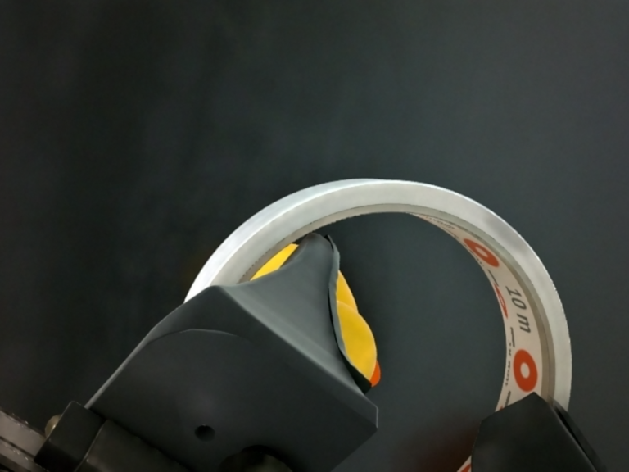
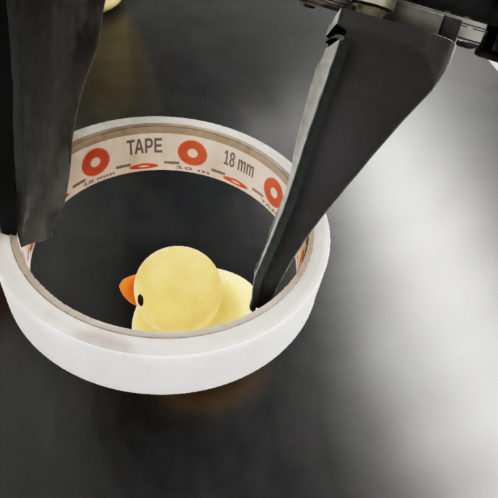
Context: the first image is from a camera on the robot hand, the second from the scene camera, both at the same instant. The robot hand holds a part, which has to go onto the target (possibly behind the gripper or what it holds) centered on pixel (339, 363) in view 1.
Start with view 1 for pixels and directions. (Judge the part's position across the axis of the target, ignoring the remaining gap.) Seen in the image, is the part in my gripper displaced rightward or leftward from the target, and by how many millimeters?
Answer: Rightward, 3.5 mm
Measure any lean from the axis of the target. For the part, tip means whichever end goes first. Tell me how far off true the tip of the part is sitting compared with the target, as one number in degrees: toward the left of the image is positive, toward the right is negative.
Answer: -2°
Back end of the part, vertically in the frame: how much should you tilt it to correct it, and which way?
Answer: 3°, up
